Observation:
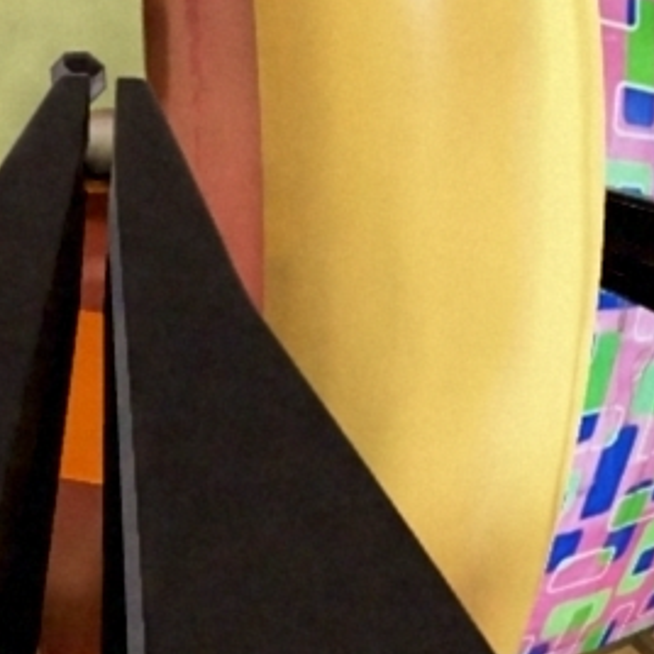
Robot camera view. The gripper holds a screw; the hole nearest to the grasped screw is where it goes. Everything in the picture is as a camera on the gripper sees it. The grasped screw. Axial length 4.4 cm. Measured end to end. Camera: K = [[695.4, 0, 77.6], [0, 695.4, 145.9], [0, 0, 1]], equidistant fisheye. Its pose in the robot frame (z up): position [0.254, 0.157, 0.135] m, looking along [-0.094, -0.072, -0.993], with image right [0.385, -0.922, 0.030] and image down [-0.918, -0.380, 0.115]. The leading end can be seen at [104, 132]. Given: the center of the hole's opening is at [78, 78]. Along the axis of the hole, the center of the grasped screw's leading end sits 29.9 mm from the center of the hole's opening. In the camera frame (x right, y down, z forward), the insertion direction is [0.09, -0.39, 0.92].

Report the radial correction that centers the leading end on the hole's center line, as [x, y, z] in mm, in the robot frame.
[-3.3, 5.7, -1.1]

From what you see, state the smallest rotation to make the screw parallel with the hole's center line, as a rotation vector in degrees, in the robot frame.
[4, -16, 1]

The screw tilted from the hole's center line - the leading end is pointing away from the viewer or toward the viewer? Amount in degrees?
17° away

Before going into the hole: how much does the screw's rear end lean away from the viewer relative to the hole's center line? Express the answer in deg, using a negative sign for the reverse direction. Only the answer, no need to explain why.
-17

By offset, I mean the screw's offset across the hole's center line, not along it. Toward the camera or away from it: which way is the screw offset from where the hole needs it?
Toward

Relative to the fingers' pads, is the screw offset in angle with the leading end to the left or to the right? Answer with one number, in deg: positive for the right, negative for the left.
0

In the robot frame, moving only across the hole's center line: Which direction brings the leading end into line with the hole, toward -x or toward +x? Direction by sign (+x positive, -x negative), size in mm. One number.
-3.3
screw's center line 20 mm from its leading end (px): [101, 147]
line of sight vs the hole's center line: 18°
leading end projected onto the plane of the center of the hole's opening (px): [112, 73]
